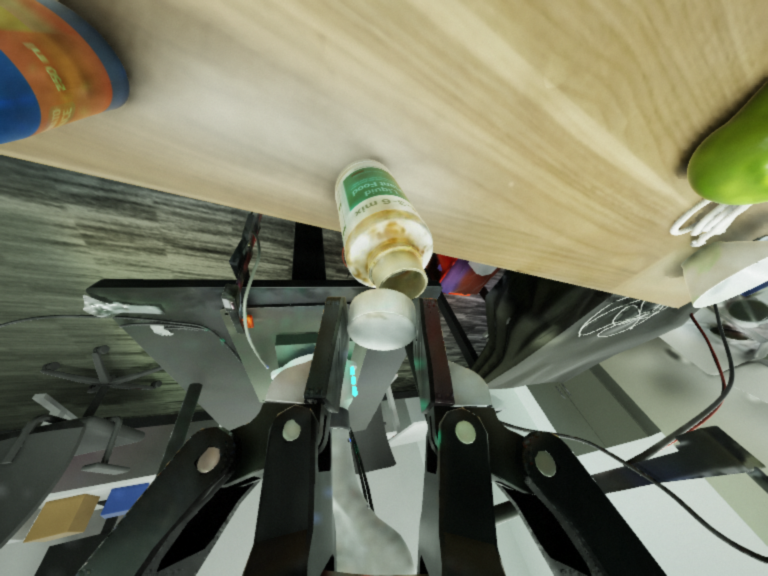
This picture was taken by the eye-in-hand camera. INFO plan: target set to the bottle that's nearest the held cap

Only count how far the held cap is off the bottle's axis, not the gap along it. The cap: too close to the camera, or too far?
Too far
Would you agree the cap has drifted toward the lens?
No
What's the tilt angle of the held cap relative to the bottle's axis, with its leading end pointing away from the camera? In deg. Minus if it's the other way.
4.8
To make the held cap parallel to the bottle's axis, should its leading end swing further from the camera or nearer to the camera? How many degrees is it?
Nearer, 4.8°
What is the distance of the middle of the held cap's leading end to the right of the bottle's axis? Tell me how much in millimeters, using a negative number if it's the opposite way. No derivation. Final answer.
-11
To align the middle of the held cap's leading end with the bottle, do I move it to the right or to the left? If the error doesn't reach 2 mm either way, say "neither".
Right
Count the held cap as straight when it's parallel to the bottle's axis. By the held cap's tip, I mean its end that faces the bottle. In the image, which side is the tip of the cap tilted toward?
Right
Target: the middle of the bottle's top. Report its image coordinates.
(403, 287)
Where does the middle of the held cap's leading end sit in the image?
(382, 310)
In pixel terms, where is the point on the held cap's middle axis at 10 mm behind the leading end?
(381, 331)
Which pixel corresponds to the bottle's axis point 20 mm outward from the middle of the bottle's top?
(419, 328)
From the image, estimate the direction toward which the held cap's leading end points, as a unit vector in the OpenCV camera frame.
[0.03, -0.71, 0.70]
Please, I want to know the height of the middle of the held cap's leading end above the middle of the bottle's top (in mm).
4 mm
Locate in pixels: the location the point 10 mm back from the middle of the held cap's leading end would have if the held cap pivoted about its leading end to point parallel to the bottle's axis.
(388, 330)
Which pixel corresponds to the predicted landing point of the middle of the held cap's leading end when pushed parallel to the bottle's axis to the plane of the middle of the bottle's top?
(380, 302)
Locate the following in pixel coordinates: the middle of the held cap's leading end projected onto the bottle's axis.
(406, 295)
